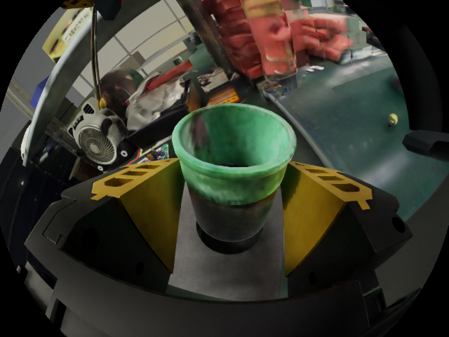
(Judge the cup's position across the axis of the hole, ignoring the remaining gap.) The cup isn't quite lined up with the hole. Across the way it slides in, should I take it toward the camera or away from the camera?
toward
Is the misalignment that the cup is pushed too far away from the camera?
Yes
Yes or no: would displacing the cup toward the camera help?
Yes
